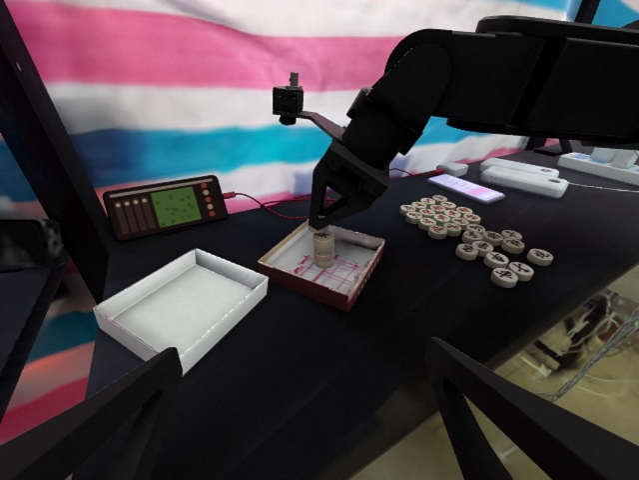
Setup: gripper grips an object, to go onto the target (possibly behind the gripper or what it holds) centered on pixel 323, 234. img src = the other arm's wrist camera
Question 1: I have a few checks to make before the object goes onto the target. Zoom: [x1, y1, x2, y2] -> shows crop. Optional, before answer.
[270, 190, 370, 290]
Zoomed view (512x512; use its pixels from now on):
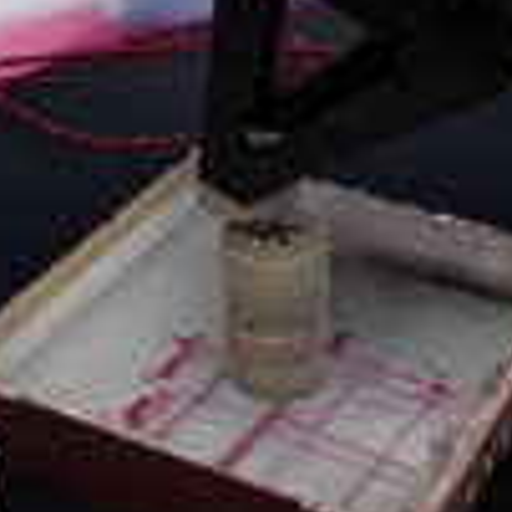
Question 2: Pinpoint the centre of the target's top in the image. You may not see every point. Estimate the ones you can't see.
[273, 230]
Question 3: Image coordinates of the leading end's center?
[248, 193]
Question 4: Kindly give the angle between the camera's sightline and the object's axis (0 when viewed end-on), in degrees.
59.3°
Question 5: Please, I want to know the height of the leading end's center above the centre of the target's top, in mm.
6 mm
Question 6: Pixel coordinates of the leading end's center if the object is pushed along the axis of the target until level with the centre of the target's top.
[248, 214]
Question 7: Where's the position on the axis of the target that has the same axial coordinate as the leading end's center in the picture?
[273, 208]
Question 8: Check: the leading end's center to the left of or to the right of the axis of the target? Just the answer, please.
left
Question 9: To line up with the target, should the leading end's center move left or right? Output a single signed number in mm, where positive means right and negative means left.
6
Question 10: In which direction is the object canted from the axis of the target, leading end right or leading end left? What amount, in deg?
left, 1.1°
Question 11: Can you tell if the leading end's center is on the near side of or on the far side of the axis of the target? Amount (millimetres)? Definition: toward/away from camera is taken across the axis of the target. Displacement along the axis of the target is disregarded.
Unclear from this view: probably between 1 mm to the far side and 11 mm to the far side. A closer look or another angle would help.
